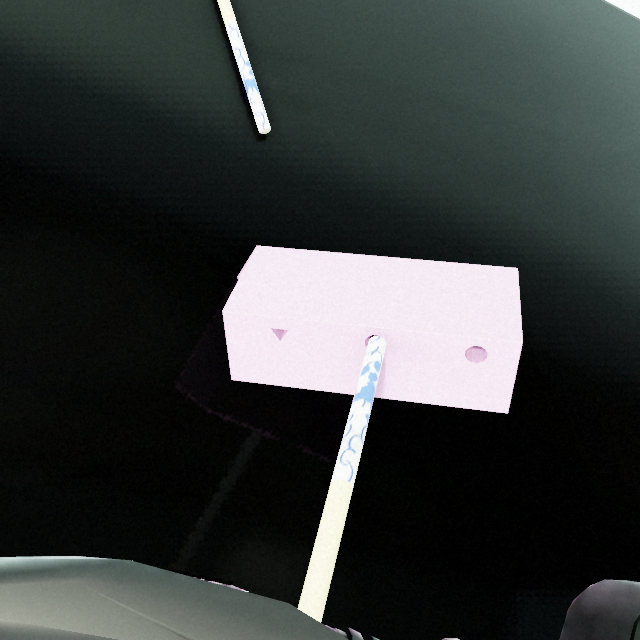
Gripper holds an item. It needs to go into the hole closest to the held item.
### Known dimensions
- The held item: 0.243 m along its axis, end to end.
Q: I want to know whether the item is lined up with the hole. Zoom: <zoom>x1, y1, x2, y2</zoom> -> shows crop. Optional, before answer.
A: <zoom>320, 300, 420, 400</zoom>
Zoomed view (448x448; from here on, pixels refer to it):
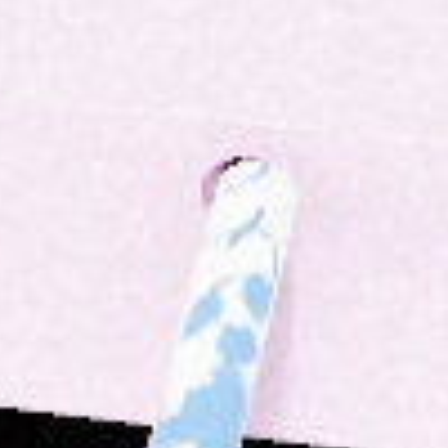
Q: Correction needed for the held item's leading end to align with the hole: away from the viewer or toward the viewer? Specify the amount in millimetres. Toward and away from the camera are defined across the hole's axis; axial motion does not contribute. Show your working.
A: Leading end at [259, 187], hole at [248, 195]
Gap along the axis ≈ 1.2 mm
Pushed straight in, it lands at [261, 178]
Its miss has a component of 18.6 px toward the viewer
Scale that way ≈ 8.54 px/mm
Offset = 18.6 / 8.54 = 2.2 mm
Answer: Away, 2.2 mm
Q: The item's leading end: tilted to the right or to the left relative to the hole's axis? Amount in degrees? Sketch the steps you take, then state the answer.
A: Leading end at [259, 187]
30 mm back along its center line: [203, 410]
If it were straight, that would be at [213, 412]
The difference has a component of 10.1 px to the left
At about 12.17 px/mm, that's 10.1 / 12.17 = 0.8 mm
Its rear end leans asin(0.8 / 30) = 2° that way, so its leading end points to the right
Answer: Right, 2°
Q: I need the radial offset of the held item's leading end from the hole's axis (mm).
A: 2.3 mm
